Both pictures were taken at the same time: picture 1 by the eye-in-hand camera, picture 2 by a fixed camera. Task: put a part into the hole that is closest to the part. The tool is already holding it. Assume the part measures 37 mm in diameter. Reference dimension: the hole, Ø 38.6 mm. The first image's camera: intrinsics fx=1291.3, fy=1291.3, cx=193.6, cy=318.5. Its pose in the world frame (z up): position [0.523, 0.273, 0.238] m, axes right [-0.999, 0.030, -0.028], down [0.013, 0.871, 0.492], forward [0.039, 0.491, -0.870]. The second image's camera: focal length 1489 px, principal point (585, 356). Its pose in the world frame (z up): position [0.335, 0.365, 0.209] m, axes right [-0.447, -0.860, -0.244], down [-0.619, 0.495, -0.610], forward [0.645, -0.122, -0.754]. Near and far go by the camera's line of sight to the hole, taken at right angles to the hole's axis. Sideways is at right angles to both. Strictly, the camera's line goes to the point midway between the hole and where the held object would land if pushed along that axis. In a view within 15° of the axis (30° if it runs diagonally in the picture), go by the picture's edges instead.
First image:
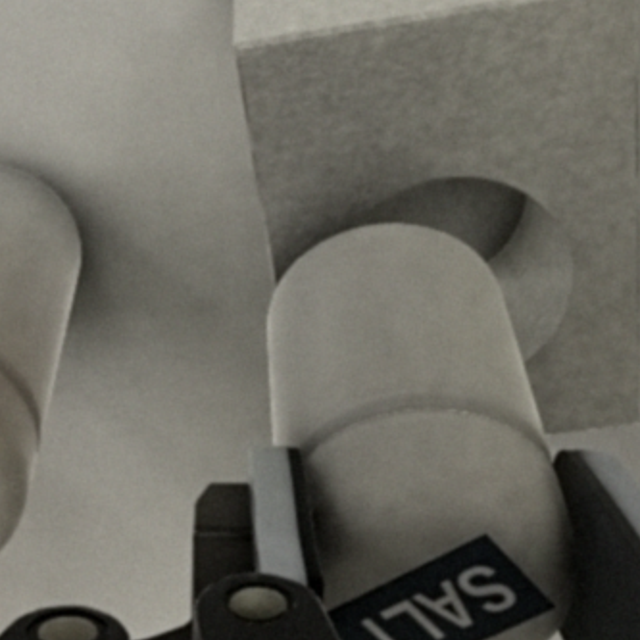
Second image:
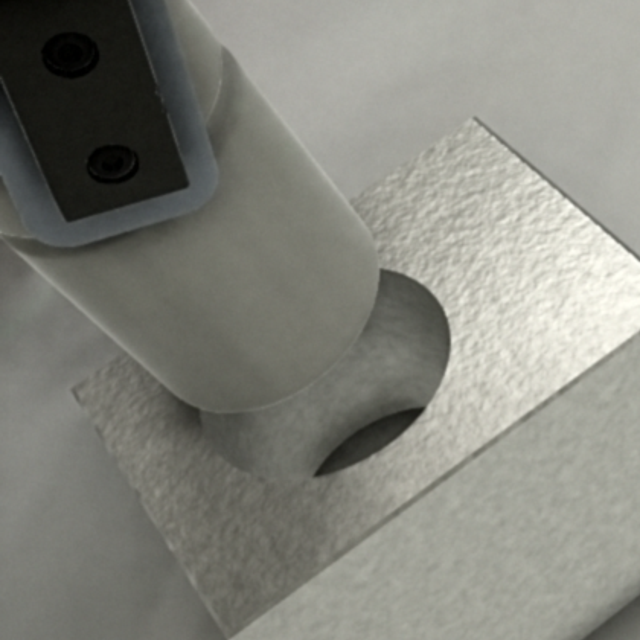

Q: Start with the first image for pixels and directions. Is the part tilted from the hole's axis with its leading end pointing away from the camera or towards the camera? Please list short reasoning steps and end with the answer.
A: If it were straight, the part would be seen about 30° from end-on
It's seen about 38° from end-on
Its back end leans 38 - 30 = 8° away from the camera, so its leading end points towards the camera
So: towards
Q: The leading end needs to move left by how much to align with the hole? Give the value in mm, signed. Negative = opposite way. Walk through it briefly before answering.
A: Leading end at (382, 313), hole at (450, 287)
Gap along the axis ≈ 4.1 mm
Pushed straight in, it lands at (380, 301)
Its miss has a component of 71.6 px left
Scale that way ≈ 6.3 px/mm
Offset = 71.6 / 6.3 = 11.4 mm
So: -11.4
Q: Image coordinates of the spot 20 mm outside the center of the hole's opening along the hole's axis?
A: (470, 351)
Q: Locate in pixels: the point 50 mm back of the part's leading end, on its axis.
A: (423, 549)
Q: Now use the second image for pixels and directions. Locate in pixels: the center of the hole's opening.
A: (324, 367)
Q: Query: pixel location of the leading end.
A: (274, 312)
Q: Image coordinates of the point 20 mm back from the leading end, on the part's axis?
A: (199, 231)
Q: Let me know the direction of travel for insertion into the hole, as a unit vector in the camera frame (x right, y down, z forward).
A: [0.24, 0.61, 0.75]
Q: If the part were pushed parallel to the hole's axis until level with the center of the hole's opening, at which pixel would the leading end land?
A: (285, 329)
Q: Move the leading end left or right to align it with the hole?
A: right
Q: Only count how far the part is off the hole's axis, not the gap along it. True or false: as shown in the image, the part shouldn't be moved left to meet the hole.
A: True
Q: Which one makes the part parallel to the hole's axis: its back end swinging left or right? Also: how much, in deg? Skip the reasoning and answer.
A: right, 8°
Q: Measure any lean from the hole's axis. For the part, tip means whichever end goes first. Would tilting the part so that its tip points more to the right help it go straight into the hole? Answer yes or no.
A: no
